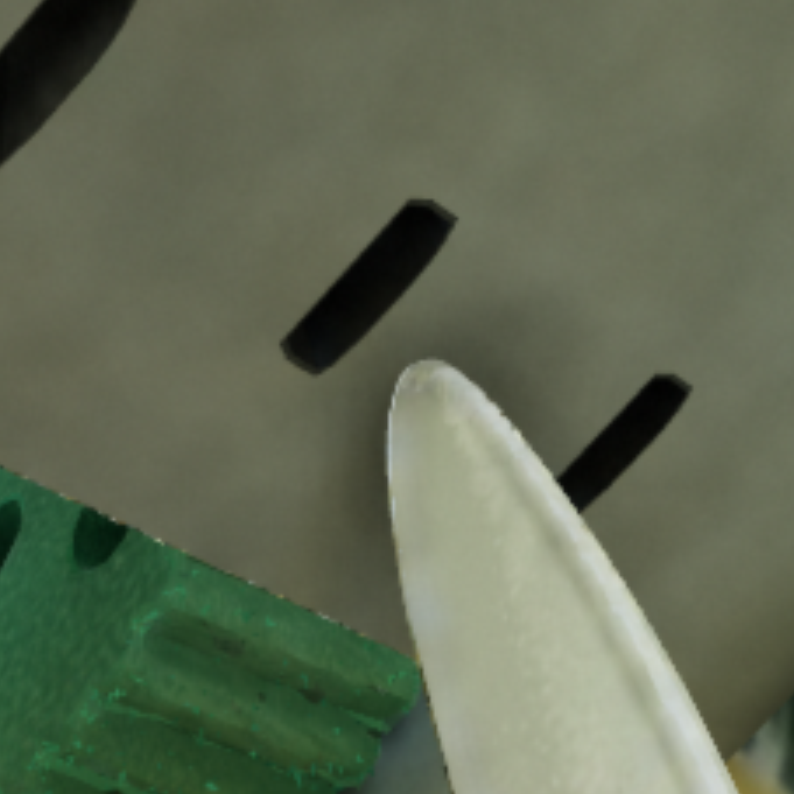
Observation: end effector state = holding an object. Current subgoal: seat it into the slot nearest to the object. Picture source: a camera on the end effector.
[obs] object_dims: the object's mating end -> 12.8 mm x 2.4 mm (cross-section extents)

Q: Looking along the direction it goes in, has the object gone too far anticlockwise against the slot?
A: No

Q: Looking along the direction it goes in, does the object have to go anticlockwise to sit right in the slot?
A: Yes

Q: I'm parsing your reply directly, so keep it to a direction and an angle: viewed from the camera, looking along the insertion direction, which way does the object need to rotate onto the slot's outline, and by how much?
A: counterclockwise 5.6°

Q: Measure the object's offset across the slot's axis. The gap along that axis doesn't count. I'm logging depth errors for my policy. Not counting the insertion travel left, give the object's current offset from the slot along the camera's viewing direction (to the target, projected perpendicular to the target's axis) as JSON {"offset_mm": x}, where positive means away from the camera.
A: {"offset_mm": 7}

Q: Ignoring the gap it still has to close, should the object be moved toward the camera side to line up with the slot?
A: Yes

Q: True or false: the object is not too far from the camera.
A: False
